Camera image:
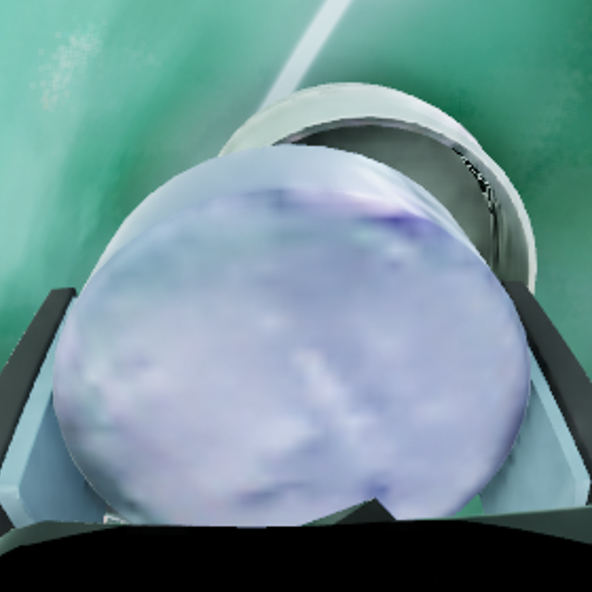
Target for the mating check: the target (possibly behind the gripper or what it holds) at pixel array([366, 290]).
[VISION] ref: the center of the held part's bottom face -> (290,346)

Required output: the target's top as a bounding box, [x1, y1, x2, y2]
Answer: [185, 108, 534, 432]

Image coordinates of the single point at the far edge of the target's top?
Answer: (377,432)

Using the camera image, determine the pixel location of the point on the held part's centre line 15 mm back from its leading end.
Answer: (293,409)

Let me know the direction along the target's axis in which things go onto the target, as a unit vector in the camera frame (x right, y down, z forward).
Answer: [0.00, -0.56, 0.83]

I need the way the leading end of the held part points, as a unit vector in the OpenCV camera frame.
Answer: [-0.02, -0.62, 0.78]

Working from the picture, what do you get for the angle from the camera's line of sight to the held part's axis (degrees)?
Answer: 34 deg

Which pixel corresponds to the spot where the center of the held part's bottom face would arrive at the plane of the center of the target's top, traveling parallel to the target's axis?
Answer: (290,322)

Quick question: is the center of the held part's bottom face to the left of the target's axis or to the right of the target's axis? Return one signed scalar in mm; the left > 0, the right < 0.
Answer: 13.0

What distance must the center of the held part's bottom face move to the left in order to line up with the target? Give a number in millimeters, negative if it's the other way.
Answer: -13.0

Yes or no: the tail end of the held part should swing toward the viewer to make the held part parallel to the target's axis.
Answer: yes

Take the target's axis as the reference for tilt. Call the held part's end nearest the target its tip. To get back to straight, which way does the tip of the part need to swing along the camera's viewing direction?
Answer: Away from the camera

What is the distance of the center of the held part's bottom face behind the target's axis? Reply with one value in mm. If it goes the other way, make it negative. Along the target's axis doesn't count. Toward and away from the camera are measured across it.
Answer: 4.1

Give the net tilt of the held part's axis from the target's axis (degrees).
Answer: 5 deg
